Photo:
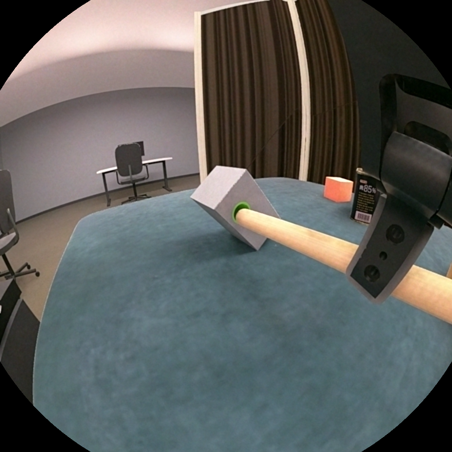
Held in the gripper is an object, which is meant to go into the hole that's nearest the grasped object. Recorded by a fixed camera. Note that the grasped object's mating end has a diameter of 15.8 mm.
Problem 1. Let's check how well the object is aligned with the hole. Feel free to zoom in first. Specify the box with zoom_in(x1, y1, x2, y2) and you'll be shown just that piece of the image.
zoom_in(200, 150, 300, 250)
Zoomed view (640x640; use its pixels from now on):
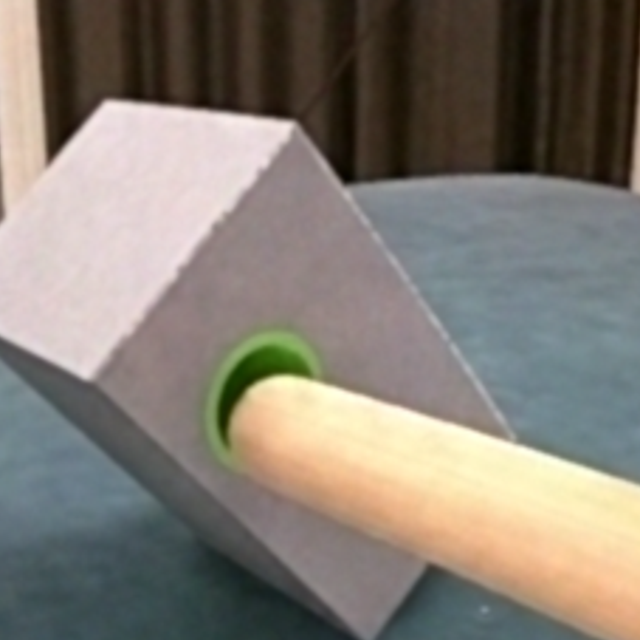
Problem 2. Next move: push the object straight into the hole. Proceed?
No. Swing the object's back end 3.2° down in the image and 9.9° farther from the camera, pivoting on its leading end. Shift the object 3 mm up in the image and 4 mm farther from the camera. Then push it straight in.
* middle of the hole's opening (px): [267, 404]
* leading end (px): [267, 426]
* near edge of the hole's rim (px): [223, 384]
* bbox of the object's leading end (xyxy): [224, 378, 308, 474]
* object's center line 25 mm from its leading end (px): [369, 463]
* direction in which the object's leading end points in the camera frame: [-0.43, -0.22, 0.87]
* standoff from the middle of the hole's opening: 7 mm
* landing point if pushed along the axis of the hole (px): [239, 413]
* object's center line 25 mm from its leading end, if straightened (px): [387, 483]
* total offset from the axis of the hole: 5 mm
